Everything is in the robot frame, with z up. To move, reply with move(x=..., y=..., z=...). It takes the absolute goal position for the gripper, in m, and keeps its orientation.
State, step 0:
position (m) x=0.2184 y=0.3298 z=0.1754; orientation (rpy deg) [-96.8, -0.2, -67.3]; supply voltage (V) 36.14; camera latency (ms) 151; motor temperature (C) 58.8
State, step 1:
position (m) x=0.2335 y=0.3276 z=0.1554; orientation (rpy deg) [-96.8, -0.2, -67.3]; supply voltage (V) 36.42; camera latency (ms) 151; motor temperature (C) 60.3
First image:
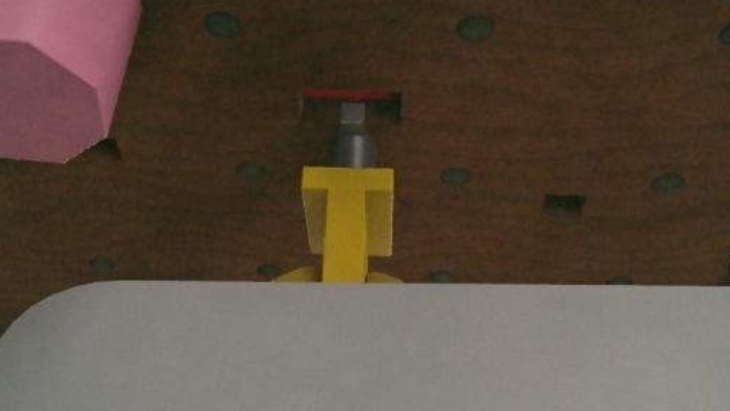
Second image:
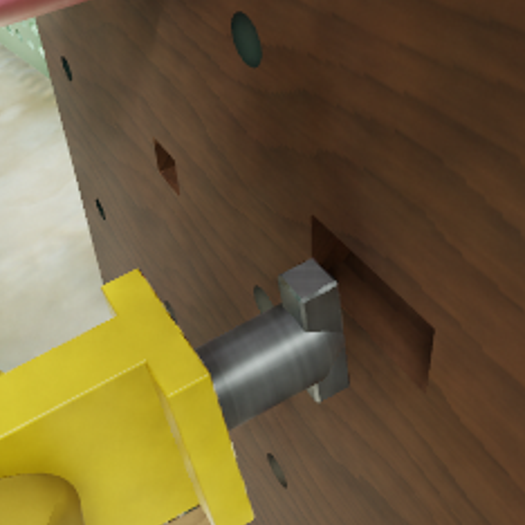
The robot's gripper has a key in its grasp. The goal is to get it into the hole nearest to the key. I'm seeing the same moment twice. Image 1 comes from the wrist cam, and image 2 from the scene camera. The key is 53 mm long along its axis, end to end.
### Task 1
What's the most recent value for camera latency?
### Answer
151 ms
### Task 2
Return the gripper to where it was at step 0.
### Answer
move(x=0.2184, y=0.3298, z=0.1754)
